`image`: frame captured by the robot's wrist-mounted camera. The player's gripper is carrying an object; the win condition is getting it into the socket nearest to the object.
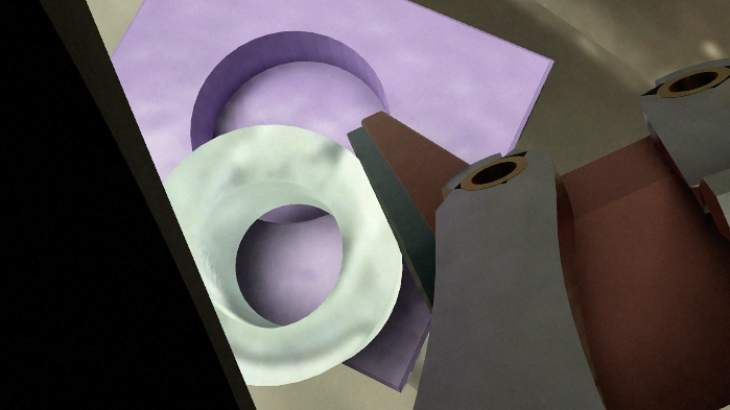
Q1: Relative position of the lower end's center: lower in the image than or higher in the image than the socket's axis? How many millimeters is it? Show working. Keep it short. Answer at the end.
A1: Lower end at [296, 264], socket at [289, 124]
Gap along the axis ≈ 11.2 mm
Pushed straight in, it lands at [305, 272]
Its miss has a component of 149.0 px toward the bottom of the picture
Scale that way ≈ 4.95 px/mm
Offset = 149.0 / 4.95 = 30.1 mm
=> lower, 30.1 mm
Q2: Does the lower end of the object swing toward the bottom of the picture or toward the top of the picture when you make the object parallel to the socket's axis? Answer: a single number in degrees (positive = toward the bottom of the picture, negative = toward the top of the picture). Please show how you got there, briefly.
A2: Lower end at [296, 264]
20 mm back along its center line: [276, 255]
If it were straight, that would be at [276, 246]
The difference has a component of 9.2 px toward the bottom of the picture
At about 6.41 px/mm, that's 9.2 / 6.41 = 1.4 mm
Its back end leans asin(1.4 / 20) = 4° that way, so its lower end points toward the top of the picture
=> 4
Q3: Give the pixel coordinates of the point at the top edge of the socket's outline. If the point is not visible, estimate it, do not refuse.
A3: [291, 30]
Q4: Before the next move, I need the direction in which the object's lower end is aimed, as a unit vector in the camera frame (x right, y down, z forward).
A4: [0.06, 0.17, 0.98]
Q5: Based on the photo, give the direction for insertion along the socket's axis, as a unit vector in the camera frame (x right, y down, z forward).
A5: [0.06, 0.24, 0.97]
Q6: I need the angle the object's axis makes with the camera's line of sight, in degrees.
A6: 10°
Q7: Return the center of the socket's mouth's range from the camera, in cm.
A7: 16.3 cm
